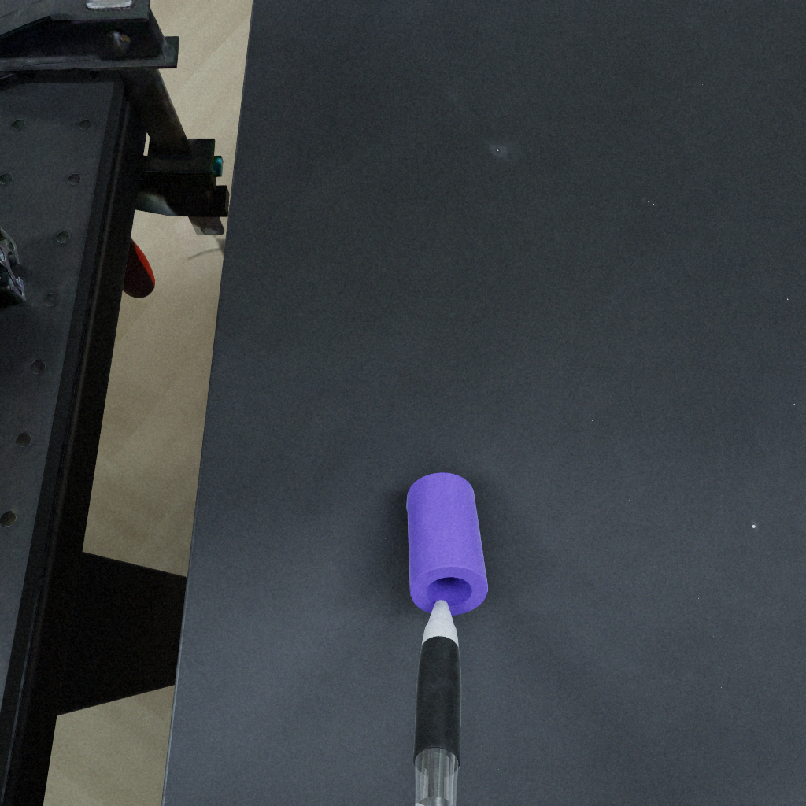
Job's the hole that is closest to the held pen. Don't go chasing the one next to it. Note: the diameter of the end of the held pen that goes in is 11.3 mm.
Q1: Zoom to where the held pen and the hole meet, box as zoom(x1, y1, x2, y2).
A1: zoom(350, 560, 570, 780)
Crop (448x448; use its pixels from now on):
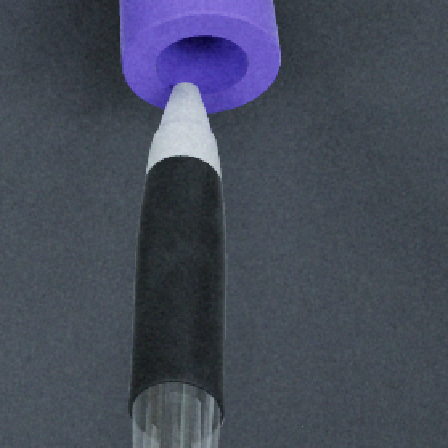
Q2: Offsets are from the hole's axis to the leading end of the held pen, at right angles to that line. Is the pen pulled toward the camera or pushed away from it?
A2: pushed
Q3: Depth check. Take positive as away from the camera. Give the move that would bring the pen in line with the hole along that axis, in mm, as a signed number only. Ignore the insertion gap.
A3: -4
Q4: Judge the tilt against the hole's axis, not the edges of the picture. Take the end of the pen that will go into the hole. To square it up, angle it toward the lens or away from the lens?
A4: Toward the lens
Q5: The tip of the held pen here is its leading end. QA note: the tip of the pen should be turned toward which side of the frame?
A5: Left
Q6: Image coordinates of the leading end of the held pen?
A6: (185, 91)
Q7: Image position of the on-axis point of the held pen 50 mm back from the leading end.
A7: (177, 388)
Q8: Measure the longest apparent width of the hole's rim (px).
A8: 94 px
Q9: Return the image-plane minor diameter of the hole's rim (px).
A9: 59 px
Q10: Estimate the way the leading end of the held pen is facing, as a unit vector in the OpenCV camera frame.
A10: [0.07, -0.41, 0.91]
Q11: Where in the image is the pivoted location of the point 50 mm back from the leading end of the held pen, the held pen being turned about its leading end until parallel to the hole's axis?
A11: (213, 441)
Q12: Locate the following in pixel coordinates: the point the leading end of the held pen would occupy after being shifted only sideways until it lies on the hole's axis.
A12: (202, 73)
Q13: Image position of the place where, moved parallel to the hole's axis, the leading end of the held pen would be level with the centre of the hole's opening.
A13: (185, 83)
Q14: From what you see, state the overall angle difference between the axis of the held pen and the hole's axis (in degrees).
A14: 13 deg
